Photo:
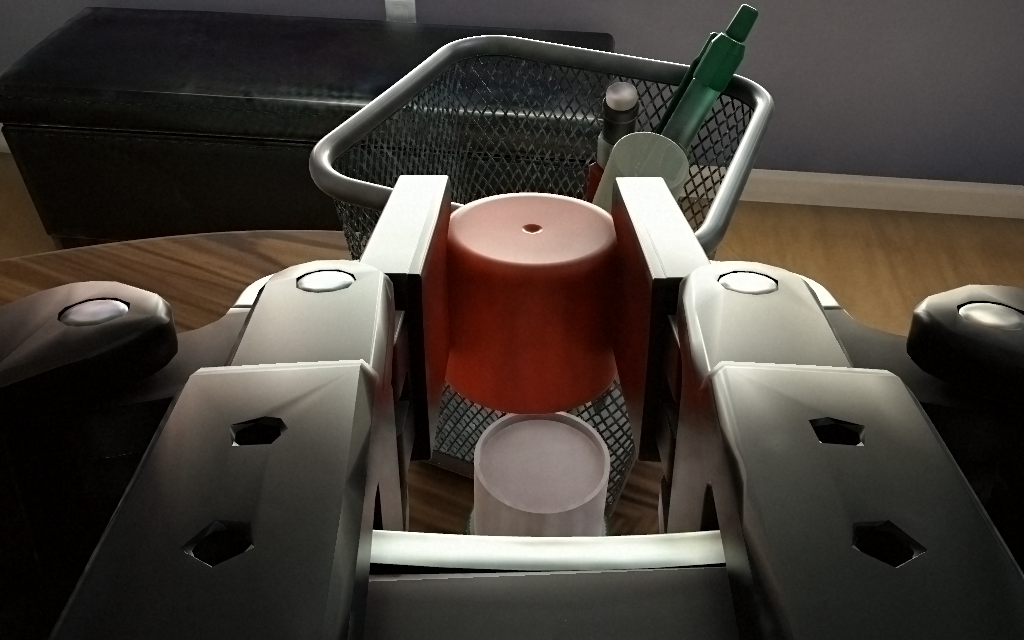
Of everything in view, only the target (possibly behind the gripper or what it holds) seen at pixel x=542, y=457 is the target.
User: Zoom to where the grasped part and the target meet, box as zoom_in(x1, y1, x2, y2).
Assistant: zoom_in(200, 130, 700, 630)
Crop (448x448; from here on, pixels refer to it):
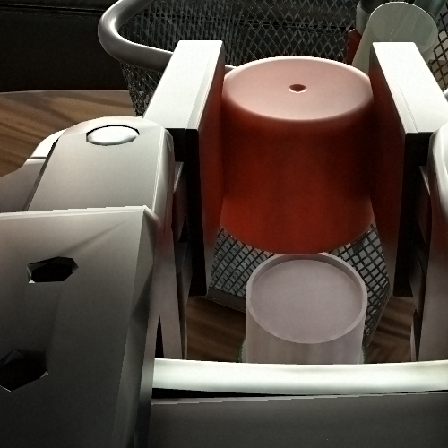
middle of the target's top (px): [306, 293]
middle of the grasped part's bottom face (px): [294, 206]
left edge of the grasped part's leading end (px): [215, 203]
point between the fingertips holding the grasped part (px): [297, 103]
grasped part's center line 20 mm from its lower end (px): [297, 97]
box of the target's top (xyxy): [244, 249, 367, 343]
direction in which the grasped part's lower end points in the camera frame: [-0.01, 0.85, 0.53]
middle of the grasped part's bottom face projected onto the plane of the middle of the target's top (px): [290, 308]
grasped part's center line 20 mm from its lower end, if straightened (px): [298, 106]
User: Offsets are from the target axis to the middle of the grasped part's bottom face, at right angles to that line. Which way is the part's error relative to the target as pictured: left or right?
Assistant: Left
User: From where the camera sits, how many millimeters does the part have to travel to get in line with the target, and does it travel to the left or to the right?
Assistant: 3 mm, to the right
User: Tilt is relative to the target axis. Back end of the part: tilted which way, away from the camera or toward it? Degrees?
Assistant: Away from the camera, 8°
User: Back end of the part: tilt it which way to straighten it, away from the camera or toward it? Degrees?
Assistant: Toward the camera, 8°
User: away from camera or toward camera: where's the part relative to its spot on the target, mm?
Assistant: toward camera, 4 mm
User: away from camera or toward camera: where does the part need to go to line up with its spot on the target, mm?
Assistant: away from camera, 4 mm
